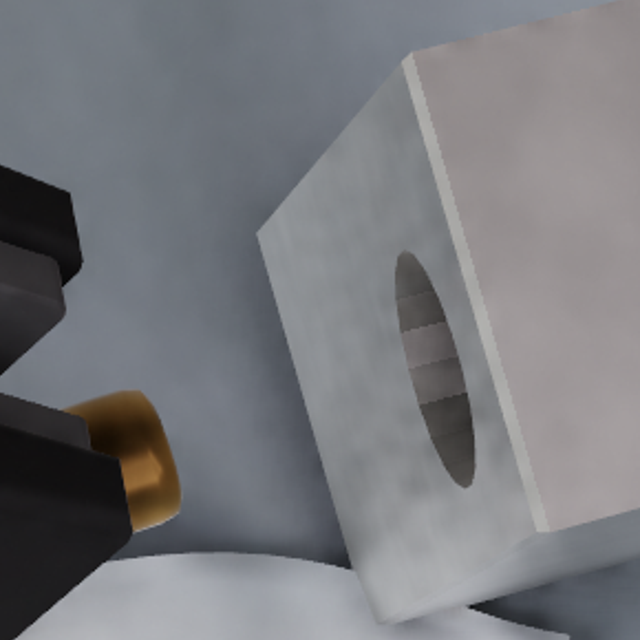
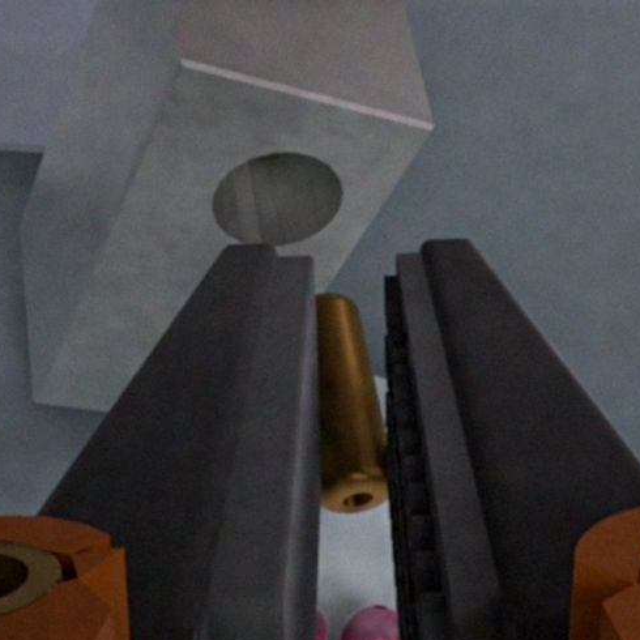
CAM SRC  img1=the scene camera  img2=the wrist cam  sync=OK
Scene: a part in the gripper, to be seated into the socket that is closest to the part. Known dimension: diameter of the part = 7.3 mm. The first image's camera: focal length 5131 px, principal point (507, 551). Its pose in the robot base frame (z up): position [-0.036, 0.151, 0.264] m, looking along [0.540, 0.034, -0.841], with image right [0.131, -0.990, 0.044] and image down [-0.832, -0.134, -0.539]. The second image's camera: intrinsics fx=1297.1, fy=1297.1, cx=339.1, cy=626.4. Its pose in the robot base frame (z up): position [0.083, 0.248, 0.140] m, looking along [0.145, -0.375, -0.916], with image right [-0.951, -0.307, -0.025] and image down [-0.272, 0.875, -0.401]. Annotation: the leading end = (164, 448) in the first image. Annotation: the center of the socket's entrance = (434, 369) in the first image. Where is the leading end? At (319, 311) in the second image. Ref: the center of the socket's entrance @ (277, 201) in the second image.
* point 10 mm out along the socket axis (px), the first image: (256, 417)
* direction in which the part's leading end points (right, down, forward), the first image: [0.94, -0.31, 0.16]
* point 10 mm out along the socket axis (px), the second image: (292, 282)
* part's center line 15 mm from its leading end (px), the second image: (349, 454)
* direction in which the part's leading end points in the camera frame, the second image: [-0.18, -0.93, 0.33]
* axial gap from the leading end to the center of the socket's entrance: 15.6 mm
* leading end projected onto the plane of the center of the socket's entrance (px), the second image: (295, 182)
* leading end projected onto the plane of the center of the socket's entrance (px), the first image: (447, 373)
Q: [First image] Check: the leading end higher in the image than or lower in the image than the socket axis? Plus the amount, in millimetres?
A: lower, 0.4 mm
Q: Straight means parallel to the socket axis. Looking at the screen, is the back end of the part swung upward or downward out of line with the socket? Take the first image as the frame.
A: downward
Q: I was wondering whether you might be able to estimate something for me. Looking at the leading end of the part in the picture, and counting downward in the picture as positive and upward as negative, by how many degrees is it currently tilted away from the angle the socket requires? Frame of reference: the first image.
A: -3°
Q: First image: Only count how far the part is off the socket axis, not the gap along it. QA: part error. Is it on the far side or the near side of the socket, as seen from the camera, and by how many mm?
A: Near side, 3.0 mm
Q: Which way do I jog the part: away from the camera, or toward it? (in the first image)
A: away
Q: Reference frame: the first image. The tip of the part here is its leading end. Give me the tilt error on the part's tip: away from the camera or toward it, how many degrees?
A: Toward the camera, 3°
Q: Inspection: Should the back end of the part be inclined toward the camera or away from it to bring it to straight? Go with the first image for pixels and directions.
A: The back end should be inclined 3° toward the camera.
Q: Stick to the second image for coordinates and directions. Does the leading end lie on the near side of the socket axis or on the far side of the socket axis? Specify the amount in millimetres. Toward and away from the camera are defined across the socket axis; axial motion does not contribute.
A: near side, 2.2 mm
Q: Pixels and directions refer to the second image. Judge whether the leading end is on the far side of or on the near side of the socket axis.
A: near side
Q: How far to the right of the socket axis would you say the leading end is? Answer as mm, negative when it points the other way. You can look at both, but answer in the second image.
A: 2.0
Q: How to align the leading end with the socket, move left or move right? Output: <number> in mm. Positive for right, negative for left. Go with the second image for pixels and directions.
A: -2.0
